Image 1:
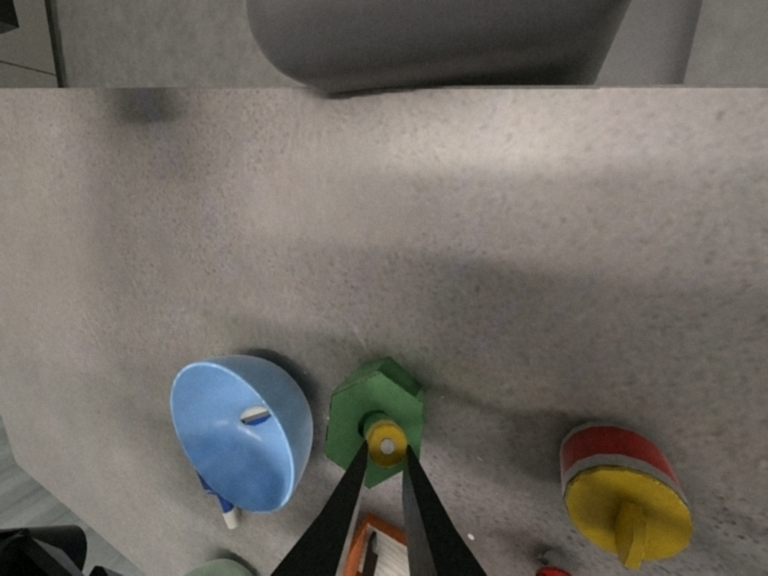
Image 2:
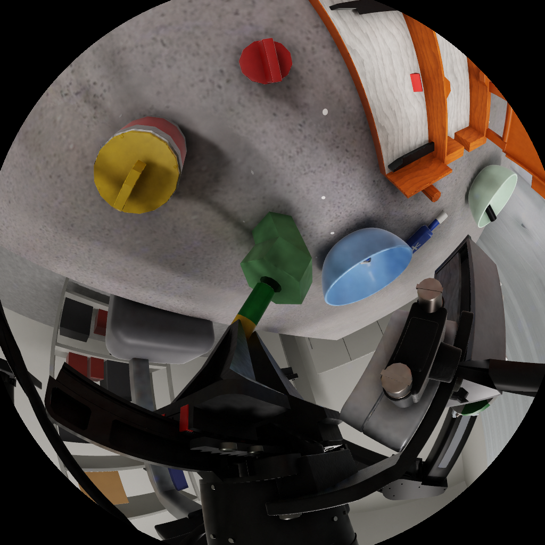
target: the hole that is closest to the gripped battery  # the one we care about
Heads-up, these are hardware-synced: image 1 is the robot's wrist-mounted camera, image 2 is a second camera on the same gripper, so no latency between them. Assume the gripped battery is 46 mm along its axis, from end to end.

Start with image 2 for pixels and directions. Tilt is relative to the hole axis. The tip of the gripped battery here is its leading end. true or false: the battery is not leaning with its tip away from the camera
true

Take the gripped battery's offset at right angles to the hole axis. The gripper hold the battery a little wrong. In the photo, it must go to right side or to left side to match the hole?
Right side
